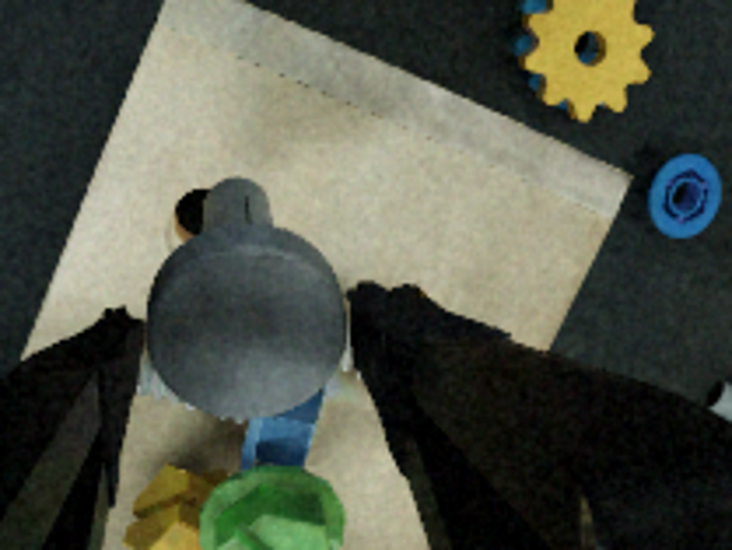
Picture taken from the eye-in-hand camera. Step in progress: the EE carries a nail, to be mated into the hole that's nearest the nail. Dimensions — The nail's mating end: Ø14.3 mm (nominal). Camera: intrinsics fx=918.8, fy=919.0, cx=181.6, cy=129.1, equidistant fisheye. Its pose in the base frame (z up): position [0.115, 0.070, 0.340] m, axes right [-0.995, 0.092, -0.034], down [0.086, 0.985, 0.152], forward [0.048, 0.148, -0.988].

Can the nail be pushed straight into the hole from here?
Not yet. Tilt the nail's rear end 9 deg up in the image, pivoting on its leading end. Shift the nail 6.9 mm left and 8.7 mm down in the image. Then guide it straight in.

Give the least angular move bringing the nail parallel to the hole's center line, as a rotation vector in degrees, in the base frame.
[9, 0, 0]

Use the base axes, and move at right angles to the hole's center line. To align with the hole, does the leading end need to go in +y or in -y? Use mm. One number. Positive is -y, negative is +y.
-8.0

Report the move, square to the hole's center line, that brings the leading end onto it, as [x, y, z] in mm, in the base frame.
[7.7, 8.0, 0.0]
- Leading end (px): (236, 206)
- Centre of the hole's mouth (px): (204, 219)
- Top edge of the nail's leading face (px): (237, 175)
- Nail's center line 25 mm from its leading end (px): (240, 258)
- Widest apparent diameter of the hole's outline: 64 px
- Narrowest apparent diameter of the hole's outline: 61 px
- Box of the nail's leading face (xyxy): [203, 176, 269, 236]
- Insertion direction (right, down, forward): [0.03, -0.15, 0.99]
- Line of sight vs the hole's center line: 14 deg
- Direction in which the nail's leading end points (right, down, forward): [0.02, -0.31, 0.95]

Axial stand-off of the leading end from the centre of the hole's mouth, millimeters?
Can't tell exactly when looking along the axis: probably 19 to 42 mm. A side view would settle it.
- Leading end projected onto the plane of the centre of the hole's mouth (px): (234, 184)
